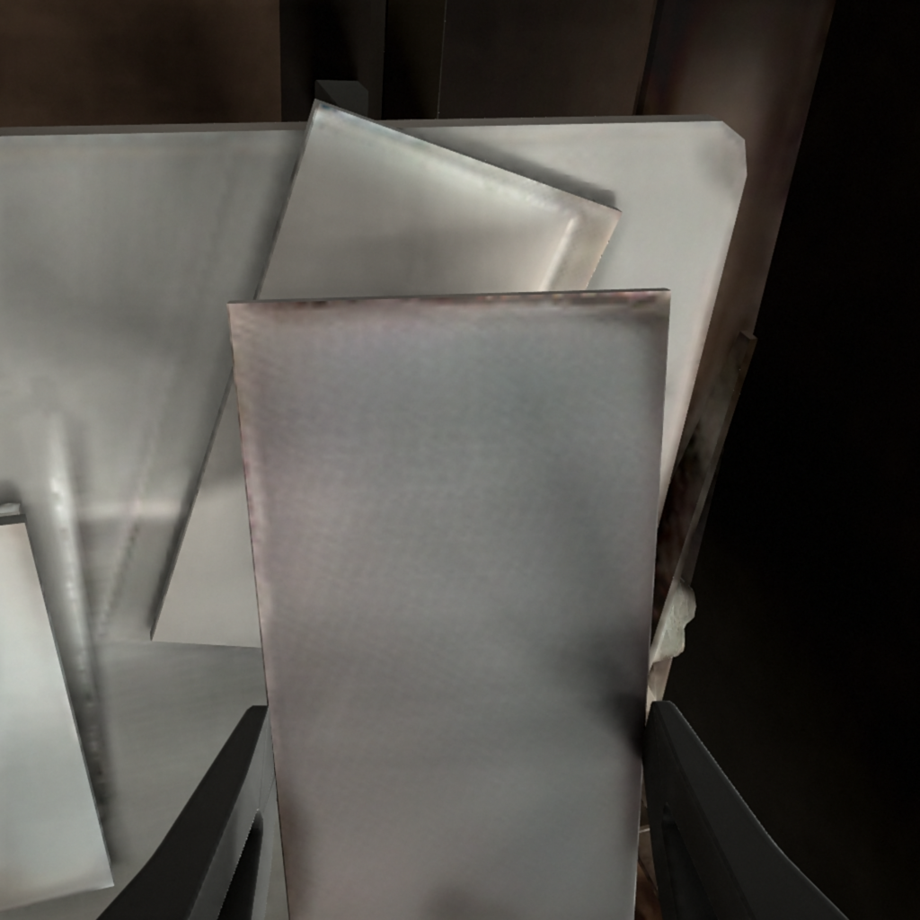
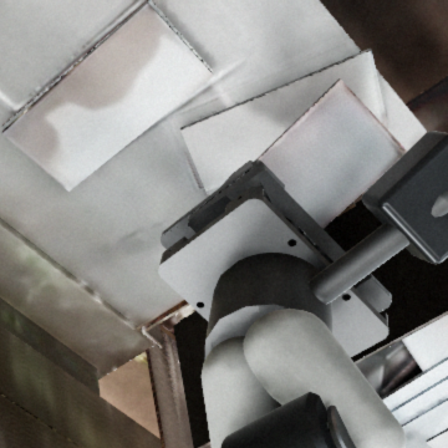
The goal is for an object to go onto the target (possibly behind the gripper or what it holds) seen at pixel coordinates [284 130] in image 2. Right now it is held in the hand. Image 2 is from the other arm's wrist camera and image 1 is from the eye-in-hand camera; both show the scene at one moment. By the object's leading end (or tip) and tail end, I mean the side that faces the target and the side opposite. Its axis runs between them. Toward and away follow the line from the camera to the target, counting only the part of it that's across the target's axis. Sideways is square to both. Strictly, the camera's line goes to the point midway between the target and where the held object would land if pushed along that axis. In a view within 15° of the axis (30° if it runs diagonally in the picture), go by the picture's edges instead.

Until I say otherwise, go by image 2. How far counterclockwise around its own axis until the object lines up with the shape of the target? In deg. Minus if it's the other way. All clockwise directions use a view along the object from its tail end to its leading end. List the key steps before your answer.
Across its leading end, its midline runs from (220, 258) to (373, 115)
Matched to the target, that would run from (202, 232) to (390, 144)
So it's rolled about 21° counterclockwise
Answer: -21
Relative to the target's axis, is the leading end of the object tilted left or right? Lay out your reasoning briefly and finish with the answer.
Leading end at (293, 189)
10 mm back along its center line: (299, 194)
If it were straight, that would be at (297, 199)
The difference has a component of 3.5 px right
At about 1.88 px/mm, that's 3.5 / 1.88 = 1.9 mm
Its tail end leans asin(1.9 / 10) = 11° that way, so its leading end points left
Answer: Left
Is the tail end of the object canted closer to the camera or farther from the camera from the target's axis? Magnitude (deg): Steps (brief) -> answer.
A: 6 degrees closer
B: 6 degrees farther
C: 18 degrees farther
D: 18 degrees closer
Leading end at (293, 189)
10 mm back along its center line: (299, 194)
If it were straight, that would be at (297, 199)
The difference has a component of 4.1 px closer to the camera
At about 1.32 px/mm, that's 4.1 / 1.32 = 3.1 mm
Its tail end leans asin(3.1 / 10) = 18° that way, so its leading end points farther from the camera
Answer: D
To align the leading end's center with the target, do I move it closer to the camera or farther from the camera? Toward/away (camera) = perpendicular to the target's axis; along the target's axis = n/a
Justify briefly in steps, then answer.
Image 2: leading end at (293, 189), target at (284, 130)
Image 1: leading end at (458, 654), target at (373, 439)
Let g be the gap along the axis, d the offset away from image 2's camera, and s the offset to the right in image 2
s ≈ -7.3 mm
In image 2 it looks 33.5 mm out along the axis: 0.59 g + 0.8 d + 0.01 s = 33.5
In image 1 it looks -1.8 mm across the axis (right is positive): 0.79 d + 0.61 s = -1.8
Solving: g = 52.3 mm, d = 3.4 mm
Answer: Closer
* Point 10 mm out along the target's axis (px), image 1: (386, 467)
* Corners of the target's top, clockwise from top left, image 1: (316, 100), (625, 211), (409, 657), (148, 642)
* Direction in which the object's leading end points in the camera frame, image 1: [-0.08, -0.32, 0.94]
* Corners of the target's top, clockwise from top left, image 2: (179, 130), (372, 49), (389, 131), (209, 200)
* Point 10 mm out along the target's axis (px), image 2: (288, 139)
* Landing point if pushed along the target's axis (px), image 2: (274, 139)
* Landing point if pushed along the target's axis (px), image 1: (378, 471)
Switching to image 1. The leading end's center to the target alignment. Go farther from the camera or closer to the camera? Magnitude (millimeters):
7.8 mm closer
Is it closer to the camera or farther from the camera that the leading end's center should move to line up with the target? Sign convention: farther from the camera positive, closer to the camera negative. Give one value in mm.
-7.8
